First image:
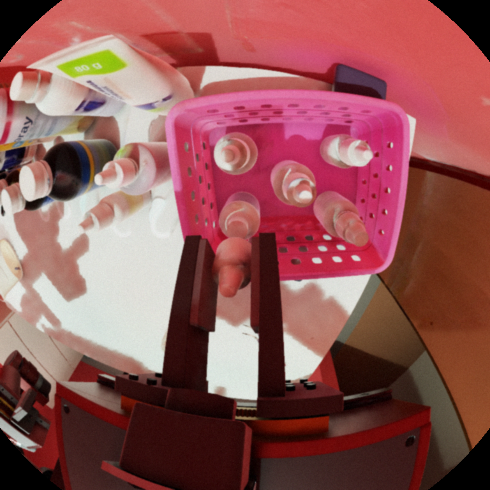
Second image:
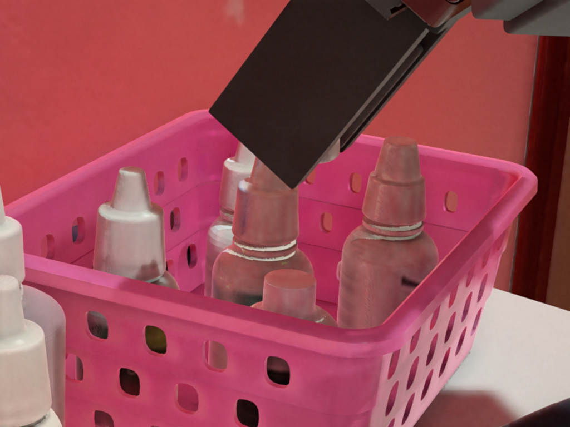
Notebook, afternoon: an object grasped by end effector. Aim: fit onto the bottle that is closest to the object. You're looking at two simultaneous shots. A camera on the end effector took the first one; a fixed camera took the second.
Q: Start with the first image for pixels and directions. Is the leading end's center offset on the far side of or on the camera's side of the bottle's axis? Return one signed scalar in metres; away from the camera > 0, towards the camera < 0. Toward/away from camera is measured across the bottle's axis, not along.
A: -0.0016
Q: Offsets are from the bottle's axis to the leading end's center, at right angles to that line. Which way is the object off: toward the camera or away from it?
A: Toward the camera, 1.6 mm.
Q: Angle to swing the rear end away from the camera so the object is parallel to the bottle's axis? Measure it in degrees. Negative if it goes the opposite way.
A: -1
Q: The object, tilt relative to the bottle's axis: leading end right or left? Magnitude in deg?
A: right, 1°
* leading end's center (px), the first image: [236, 254]
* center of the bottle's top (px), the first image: [237, 230]
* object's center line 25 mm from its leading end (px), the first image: [229, 285]
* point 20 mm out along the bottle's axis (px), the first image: [233, 244]
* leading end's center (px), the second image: [300, 151]
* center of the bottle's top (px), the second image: [290, 278]
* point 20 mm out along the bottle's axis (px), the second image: [295, 206]
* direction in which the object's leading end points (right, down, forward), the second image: [-0.07, 0.93, 0.37]
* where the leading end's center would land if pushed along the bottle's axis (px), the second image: [291, 274]
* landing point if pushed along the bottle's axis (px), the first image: [241, 229]
